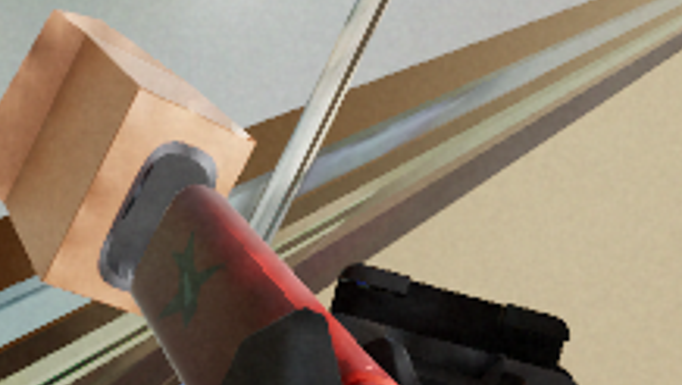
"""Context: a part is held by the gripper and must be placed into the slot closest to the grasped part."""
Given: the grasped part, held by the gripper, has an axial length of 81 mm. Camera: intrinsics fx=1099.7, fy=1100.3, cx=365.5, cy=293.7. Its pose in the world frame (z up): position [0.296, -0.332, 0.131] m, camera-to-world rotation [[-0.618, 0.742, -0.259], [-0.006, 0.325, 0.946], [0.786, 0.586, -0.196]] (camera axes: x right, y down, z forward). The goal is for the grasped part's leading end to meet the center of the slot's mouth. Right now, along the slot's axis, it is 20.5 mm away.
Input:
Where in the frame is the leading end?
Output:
(175, 244)
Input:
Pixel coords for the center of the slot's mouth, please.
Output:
(158, 219)
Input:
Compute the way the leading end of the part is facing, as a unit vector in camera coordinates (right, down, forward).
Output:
[-0.42, -0.42, 0.81]
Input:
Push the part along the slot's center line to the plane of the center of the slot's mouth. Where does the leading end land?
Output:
(143, 202)
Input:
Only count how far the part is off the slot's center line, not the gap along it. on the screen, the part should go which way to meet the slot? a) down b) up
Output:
a
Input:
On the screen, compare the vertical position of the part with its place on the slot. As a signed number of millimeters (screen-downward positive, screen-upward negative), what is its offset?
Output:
-3.9 mm
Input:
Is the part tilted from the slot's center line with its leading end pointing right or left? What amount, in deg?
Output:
right, 0.5°
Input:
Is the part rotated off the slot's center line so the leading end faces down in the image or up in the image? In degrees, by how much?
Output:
up, 0.3°
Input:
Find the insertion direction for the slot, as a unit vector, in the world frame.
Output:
[-0.25, 0.63, -0.74]
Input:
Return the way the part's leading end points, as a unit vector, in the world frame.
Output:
[-0.26, 0.63, -0.73]
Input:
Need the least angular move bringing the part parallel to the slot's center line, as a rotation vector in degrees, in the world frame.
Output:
[0, 0, 0]
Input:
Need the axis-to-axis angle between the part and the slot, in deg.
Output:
0.6°
